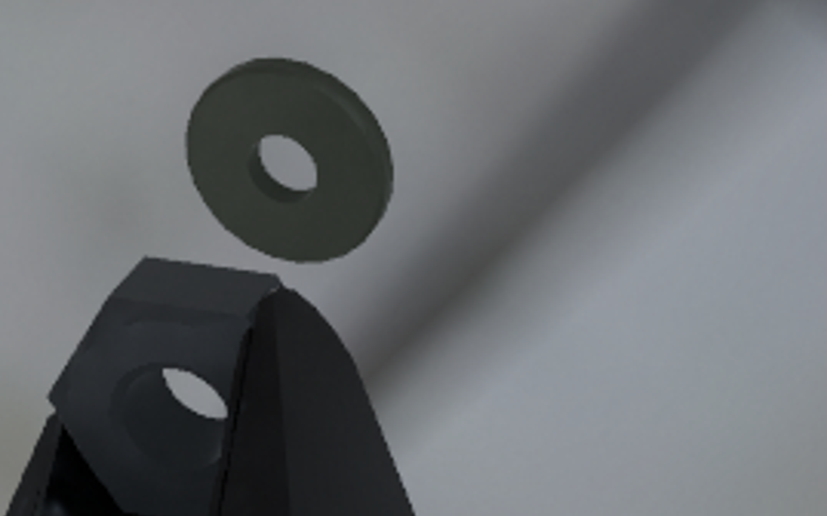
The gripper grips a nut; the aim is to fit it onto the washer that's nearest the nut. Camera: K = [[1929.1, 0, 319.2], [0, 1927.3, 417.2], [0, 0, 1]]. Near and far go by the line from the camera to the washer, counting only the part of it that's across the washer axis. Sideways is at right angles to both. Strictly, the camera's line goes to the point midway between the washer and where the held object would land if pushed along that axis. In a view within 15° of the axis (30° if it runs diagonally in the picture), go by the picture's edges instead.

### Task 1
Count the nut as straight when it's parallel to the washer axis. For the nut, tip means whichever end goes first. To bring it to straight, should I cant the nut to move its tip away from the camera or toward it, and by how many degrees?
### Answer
Tip toward the camera, 10°

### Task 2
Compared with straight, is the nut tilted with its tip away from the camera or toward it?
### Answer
It's tilted with its tip away from the camera.

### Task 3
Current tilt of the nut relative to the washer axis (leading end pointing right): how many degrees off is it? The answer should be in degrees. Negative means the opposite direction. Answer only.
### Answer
-1

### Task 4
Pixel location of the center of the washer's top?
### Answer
x=282, y=170

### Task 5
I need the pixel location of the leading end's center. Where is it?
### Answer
x=215, y=366

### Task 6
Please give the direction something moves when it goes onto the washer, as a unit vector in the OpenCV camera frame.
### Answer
[0.38, -0.55, 0.75]

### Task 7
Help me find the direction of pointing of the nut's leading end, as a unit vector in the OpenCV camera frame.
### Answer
[0.28, -0.46, 0.85]

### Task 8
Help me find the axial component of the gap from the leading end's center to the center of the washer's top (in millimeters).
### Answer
22.0 mm

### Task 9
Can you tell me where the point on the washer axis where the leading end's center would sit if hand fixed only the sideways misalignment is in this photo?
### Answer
x=146, y=323

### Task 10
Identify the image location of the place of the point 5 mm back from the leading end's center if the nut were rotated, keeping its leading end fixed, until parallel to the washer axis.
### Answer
x=181, y=408

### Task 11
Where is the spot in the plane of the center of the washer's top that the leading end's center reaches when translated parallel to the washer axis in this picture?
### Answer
x=343, y=207
